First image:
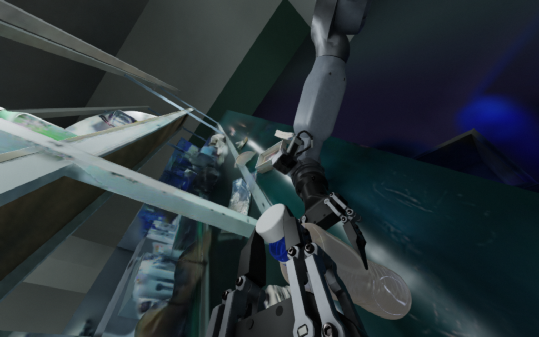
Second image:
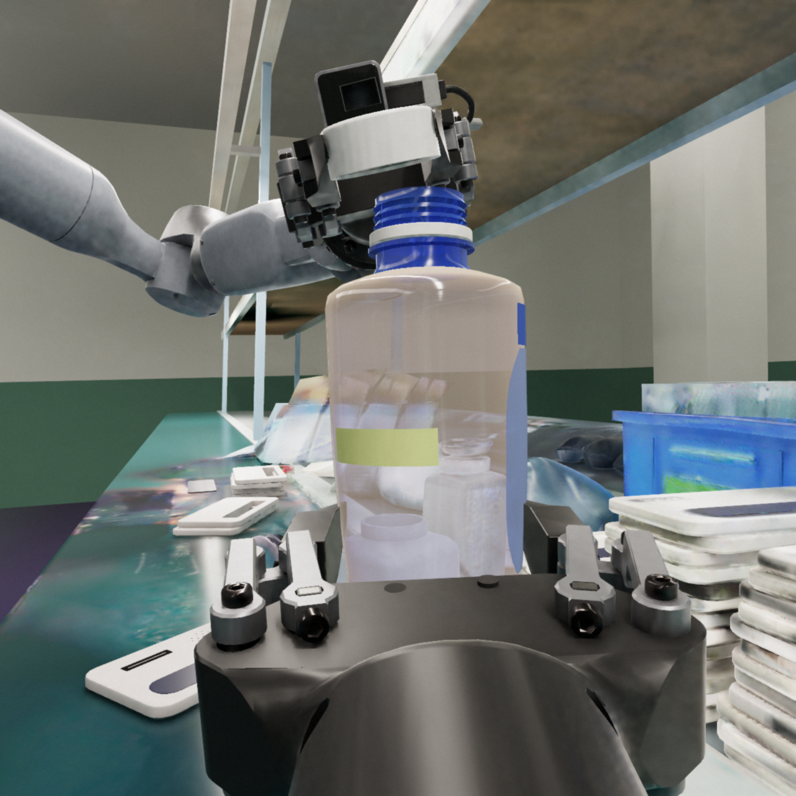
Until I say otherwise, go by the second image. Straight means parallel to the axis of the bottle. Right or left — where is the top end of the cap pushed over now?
It is pushed over to the left.

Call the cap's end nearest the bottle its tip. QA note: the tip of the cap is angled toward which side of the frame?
Right

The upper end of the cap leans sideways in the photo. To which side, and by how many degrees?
Left, 10°

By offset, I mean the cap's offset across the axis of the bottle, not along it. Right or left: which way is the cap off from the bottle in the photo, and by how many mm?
Left, 11.0 mm

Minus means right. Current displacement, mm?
11.0 mm

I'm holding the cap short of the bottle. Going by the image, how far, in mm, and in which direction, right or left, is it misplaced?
11.0 mm, left

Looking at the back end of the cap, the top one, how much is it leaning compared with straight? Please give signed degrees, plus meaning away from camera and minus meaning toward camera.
-16°

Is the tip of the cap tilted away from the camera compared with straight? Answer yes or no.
yes

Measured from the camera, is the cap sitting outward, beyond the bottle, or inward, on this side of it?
Inward

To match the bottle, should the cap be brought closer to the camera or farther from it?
Farther
